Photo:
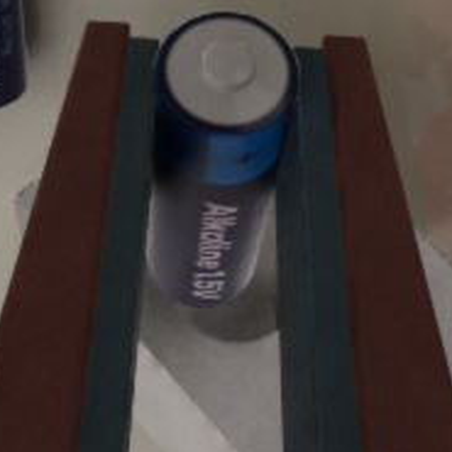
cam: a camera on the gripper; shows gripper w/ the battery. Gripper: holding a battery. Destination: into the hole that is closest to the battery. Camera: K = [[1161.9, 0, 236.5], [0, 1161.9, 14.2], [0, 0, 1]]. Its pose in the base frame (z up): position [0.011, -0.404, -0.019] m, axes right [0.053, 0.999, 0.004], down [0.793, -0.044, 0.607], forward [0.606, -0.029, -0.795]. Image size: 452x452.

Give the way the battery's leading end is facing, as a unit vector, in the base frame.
[0.93, -0.12, -0.34]
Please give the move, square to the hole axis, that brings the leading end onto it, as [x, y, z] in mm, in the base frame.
[0.9, 5.1, 0.2]
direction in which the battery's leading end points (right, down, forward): [-0.08, 0.54, 0.84]
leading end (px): (201, 256)
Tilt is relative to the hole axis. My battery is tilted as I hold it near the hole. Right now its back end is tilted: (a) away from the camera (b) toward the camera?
a
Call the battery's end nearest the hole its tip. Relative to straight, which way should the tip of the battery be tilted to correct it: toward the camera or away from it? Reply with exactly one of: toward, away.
away
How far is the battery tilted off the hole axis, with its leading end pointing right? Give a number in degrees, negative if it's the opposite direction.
2
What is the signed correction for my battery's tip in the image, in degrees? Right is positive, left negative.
-2°
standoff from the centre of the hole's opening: 5.7 mm
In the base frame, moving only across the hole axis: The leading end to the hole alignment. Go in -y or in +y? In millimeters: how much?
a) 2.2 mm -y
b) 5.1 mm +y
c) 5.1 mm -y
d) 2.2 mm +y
b
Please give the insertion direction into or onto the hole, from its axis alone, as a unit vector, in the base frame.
[0.90, -0.14, -0.41]
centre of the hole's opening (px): (236, 272)
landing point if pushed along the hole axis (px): (198, 268)
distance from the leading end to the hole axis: 5.2 mm
